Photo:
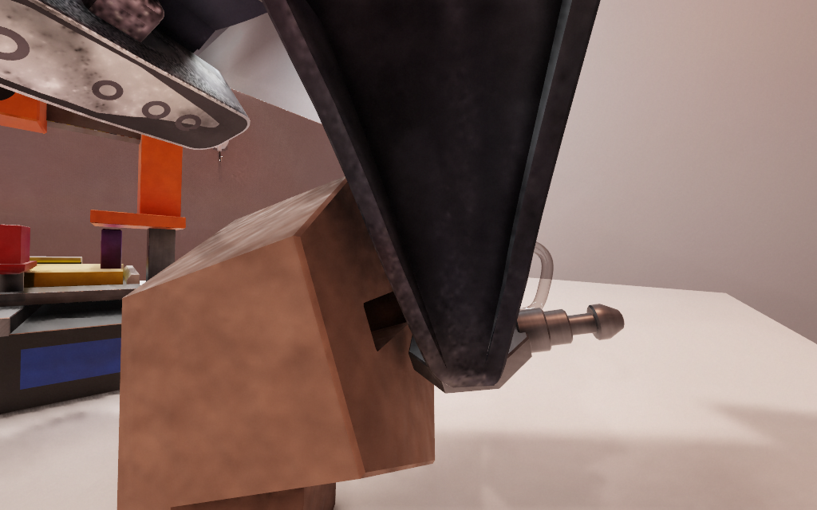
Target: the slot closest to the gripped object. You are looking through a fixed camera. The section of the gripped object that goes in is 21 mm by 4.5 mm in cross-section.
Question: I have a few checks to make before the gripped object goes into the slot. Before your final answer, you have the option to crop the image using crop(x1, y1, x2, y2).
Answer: crop(290, 150, 650, 510)
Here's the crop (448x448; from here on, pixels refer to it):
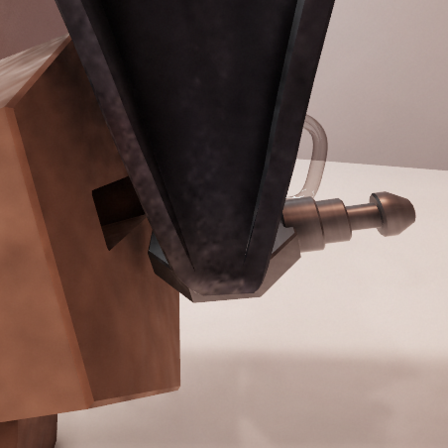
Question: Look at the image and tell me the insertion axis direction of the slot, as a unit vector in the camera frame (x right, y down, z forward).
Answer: [-0.93, 0.30, 0.23]
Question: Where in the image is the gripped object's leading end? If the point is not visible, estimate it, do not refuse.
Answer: (154,243)
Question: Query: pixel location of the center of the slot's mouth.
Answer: (127,203)
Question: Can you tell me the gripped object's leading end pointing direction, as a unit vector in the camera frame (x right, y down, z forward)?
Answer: [-0.95, 0.19, 0.24]
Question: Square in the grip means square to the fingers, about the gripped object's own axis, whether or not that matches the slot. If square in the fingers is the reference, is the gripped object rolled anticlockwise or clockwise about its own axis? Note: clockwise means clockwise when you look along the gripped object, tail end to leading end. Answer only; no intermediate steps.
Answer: anticlockwise
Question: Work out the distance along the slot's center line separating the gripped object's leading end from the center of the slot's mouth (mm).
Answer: 2
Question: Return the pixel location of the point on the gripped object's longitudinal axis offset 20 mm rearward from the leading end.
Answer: (285,226)
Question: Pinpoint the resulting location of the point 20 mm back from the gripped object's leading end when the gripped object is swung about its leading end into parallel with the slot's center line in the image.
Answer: (282,212)
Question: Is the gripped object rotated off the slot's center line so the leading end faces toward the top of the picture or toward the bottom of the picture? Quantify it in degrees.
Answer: 6 degrees up
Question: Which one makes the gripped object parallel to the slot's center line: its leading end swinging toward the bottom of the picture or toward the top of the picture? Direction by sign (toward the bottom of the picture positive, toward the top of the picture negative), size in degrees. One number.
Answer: +6
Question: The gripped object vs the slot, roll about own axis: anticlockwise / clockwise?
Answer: anticlockwise
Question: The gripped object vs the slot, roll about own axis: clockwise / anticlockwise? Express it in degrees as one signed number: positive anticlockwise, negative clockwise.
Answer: +25
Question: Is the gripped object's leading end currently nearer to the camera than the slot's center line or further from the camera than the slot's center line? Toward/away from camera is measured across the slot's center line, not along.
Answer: further
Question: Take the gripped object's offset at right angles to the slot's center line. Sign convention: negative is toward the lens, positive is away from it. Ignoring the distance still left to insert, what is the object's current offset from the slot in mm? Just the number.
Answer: 2
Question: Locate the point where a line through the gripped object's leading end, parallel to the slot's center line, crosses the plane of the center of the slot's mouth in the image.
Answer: (142,246)
